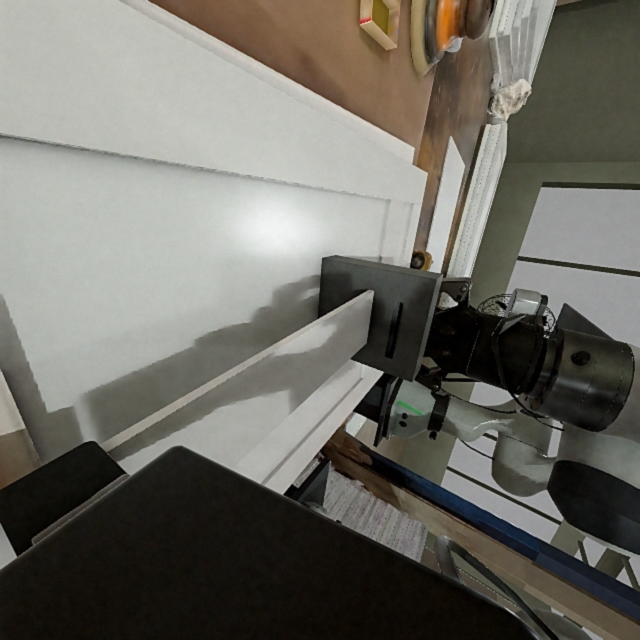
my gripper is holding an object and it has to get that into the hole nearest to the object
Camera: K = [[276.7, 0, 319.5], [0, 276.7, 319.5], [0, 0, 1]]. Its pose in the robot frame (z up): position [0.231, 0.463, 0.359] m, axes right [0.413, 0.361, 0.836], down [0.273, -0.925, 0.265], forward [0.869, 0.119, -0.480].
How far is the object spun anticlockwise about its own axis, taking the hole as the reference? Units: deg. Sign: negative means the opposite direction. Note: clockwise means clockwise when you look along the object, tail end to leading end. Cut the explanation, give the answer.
0

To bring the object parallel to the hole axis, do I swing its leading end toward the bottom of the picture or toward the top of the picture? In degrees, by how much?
Down, 2 degrees

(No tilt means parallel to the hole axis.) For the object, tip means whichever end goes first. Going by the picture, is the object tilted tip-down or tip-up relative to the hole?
tip-up

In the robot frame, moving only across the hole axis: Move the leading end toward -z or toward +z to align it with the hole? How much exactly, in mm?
+z, 25 mm

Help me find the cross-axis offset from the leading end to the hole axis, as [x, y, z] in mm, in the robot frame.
[4.2, -6.2, 25.5]

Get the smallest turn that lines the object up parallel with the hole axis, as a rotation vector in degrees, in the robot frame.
[0, 0, -2]

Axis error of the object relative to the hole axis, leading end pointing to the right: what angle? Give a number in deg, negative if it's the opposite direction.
0

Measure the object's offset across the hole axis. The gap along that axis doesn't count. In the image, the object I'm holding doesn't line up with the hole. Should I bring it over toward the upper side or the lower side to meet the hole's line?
lower

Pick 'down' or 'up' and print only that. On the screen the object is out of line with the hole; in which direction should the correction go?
down

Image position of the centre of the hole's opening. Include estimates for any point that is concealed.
(393, 331)

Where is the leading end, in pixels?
(367, 317)

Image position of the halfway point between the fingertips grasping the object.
(75, 529)

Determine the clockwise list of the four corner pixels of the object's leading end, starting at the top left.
(369, 289), (374, 290), (366, 343), (362, 341)

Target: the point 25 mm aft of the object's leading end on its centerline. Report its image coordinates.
(356, 326)

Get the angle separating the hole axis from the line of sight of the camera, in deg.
27 degrees

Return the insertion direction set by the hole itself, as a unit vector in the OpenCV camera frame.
[0.54, -0.29, 0.79]

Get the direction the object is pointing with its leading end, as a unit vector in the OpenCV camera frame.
[0.54, -0.32, 0.78]

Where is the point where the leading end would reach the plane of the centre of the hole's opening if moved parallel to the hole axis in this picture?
(369, 316)

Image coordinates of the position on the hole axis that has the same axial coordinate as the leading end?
(392, 332)
